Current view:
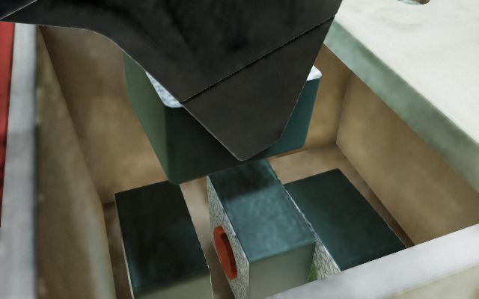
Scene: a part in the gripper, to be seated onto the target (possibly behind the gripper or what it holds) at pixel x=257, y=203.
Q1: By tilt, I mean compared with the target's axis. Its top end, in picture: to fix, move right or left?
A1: left
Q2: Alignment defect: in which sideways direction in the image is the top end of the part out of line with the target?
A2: Right
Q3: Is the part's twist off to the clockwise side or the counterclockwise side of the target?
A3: counterclockwise
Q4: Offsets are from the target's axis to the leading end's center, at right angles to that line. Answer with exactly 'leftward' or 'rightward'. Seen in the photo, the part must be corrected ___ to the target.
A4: rightward
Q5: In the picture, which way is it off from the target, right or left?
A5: left
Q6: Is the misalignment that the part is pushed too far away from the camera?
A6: Yes
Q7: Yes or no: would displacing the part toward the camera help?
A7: Yes
